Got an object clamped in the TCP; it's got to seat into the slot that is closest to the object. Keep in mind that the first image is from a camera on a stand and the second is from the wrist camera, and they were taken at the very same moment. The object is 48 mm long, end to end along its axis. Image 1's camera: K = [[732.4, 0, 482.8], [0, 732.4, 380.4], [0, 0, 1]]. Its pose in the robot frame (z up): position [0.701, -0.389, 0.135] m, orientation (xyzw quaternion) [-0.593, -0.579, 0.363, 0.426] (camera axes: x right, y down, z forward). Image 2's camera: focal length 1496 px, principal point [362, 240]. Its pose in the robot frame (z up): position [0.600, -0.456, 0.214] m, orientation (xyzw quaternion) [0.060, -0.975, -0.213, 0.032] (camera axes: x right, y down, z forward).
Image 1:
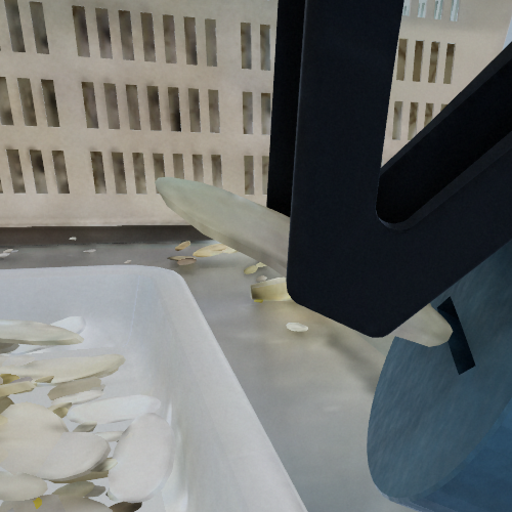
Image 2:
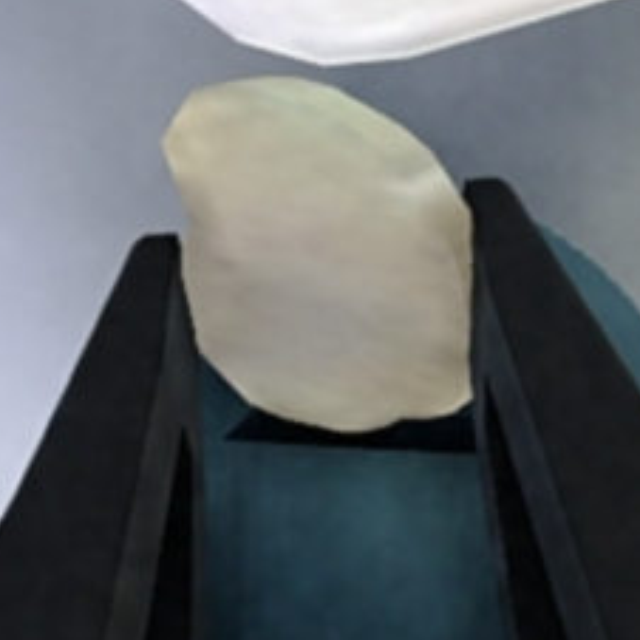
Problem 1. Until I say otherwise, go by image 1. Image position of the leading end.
[448, 330]
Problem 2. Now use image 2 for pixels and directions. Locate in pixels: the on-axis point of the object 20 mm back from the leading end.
[333, 304]
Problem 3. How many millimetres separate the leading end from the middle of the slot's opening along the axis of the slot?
1.3 mm
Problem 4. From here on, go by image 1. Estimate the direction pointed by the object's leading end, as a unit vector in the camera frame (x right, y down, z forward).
[0.78, 0.37, 0.51]
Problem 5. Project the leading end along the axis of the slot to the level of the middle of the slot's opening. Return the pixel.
[454, 333]
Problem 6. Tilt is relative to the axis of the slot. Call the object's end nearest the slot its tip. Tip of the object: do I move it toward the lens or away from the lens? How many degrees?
Toward the lens, 5°
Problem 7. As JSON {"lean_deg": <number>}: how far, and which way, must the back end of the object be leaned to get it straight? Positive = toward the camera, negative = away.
{"lean_deg": -5}
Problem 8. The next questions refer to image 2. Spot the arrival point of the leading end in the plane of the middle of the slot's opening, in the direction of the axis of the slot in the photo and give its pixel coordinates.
[370, 429]
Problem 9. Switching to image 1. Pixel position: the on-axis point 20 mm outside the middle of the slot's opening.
[347, 277]
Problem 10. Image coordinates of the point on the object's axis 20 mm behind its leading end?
[341, 276]
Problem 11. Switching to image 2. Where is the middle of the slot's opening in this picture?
[370, 429]
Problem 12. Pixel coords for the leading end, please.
[369, 423]
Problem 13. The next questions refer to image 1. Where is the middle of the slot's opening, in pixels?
[454, 333]
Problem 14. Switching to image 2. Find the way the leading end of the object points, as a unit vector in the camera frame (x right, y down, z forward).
[0.15, 0.58, 0.80]
